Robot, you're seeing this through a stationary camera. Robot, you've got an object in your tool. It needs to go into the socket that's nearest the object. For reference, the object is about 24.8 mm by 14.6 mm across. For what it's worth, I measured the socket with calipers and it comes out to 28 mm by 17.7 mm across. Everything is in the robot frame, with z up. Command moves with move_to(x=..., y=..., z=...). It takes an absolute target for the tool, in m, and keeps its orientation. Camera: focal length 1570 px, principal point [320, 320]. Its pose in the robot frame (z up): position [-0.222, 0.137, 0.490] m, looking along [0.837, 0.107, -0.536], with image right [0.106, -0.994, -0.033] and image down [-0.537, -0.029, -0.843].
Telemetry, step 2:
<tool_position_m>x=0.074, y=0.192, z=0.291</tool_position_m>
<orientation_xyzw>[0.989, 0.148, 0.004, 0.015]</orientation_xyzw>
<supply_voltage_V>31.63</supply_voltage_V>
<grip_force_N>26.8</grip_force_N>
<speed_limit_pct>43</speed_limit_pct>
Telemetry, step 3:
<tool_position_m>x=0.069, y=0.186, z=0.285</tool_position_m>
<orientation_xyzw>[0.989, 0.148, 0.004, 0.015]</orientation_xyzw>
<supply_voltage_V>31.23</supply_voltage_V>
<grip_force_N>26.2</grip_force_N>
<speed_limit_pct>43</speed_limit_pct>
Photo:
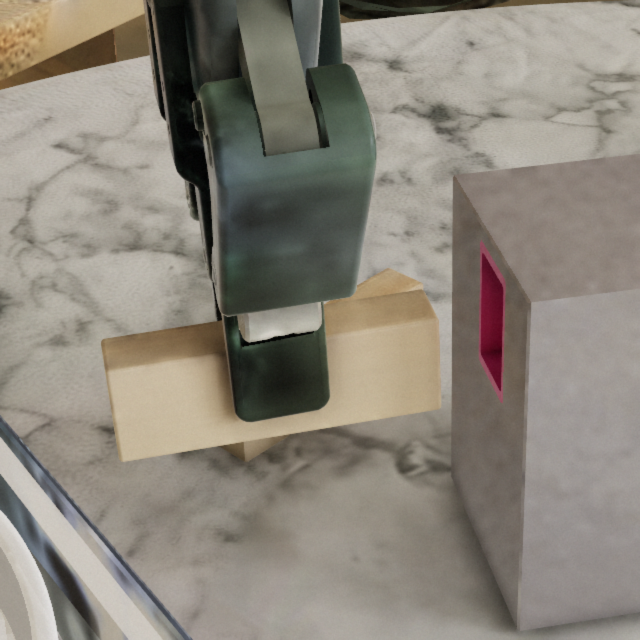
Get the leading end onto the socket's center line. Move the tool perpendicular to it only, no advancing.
move_to(x=0.069, y=0.186, z=0.290)
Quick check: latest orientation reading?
[0.989, 0.148, 0.004, 0.015]
